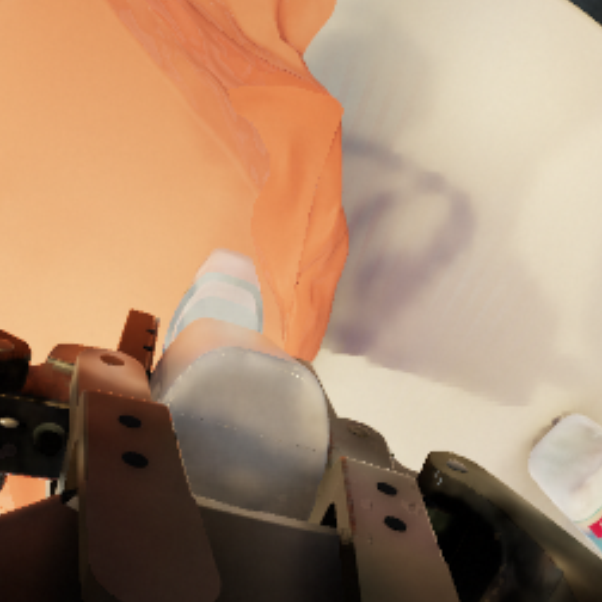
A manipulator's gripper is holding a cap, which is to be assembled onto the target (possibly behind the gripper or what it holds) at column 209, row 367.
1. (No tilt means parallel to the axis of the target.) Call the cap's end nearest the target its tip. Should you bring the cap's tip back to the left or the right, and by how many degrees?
The right, 6°

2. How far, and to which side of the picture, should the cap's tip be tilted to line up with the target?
6° to the right

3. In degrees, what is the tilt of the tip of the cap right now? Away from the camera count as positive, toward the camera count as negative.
+8°
